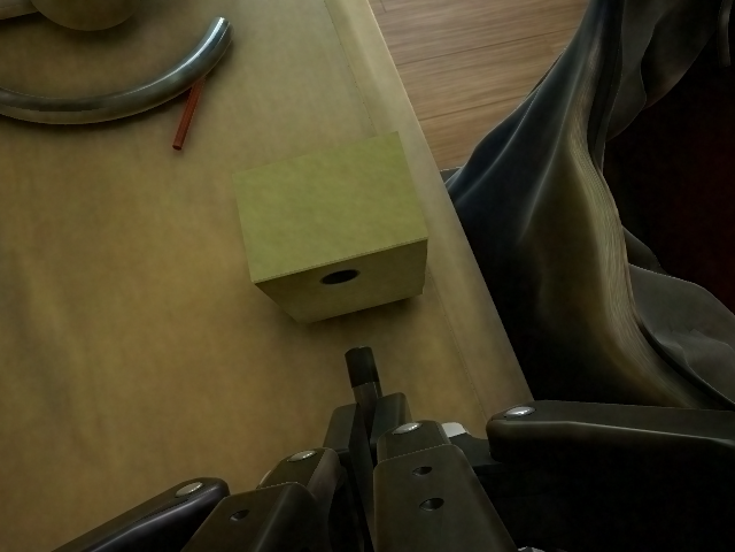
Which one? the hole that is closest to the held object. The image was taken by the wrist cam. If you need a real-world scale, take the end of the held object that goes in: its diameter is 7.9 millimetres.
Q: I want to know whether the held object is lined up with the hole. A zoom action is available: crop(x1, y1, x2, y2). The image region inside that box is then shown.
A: crop(240, 240, 490, 490)
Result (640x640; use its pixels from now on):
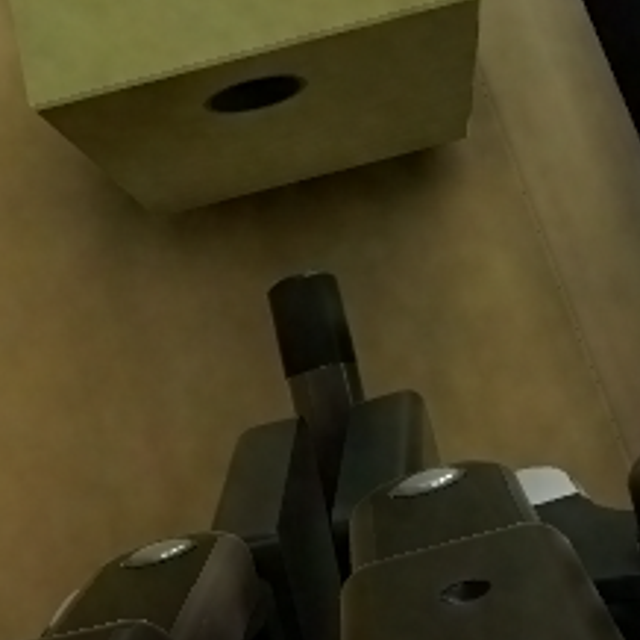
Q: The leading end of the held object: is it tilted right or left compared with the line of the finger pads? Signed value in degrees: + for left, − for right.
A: +0.5
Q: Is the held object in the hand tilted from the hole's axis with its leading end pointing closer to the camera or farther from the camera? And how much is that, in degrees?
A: farther, 2.4 deg
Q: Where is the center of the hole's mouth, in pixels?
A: [255, 94]
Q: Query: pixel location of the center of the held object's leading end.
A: [299, 277]
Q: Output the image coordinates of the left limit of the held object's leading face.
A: [263, 286]
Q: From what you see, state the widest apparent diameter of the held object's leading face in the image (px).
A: 73 px
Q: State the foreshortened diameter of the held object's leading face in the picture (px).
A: 15 px
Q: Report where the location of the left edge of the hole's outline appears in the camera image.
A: [209, 105]
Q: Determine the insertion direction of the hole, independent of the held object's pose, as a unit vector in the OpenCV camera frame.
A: [-0.23, -0.93, 0.28]
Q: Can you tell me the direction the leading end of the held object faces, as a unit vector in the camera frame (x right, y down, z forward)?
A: [-0.24, -0.92, 0.32]
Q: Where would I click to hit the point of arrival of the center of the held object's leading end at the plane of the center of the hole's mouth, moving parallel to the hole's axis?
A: [256, 95]
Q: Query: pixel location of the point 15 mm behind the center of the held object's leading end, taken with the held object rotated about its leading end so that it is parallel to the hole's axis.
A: [332, 416]
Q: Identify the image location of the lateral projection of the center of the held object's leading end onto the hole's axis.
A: [298, 277]
